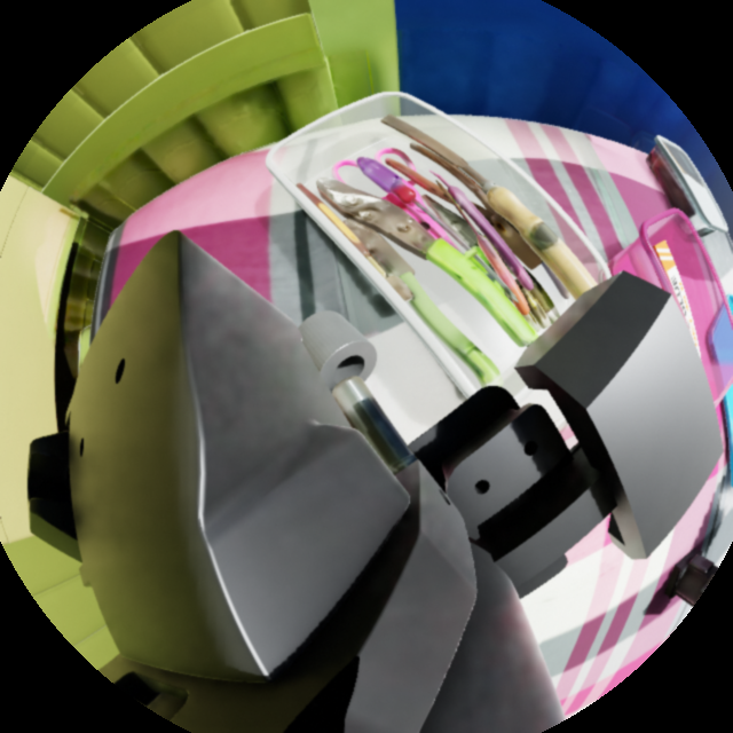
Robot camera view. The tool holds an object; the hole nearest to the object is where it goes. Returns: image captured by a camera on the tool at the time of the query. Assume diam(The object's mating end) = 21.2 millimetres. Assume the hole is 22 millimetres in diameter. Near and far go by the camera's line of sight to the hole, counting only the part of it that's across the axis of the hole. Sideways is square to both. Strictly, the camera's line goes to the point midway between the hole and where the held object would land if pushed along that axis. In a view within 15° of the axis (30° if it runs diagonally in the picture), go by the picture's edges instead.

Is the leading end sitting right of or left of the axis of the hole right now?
Left
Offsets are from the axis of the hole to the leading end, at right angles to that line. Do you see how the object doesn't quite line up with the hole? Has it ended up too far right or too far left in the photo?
It's ended up too far left.
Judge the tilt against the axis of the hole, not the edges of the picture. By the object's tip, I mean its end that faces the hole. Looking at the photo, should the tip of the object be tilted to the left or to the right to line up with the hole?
To the left.
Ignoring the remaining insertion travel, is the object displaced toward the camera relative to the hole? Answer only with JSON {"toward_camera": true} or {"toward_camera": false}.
{"toward_camera": false}
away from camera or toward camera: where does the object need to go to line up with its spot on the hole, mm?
toward camera, 6.7 mm
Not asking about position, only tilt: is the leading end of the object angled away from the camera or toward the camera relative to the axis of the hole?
Toward
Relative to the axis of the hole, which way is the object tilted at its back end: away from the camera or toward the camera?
Away
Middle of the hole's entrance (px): x=349, y=370
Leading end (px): x=346, y=386
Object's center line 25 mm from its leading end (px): x=367, y=419
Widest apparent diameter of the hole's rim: 37 px
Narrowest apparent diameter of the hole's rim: 22 px
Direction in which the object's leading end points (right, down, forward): [-0.50, -0.71, 0.50]
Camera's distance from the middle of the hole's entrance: 16.6 cm
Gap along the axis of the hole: 2.9 mm
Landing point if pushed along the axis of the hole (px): x=344, y=383
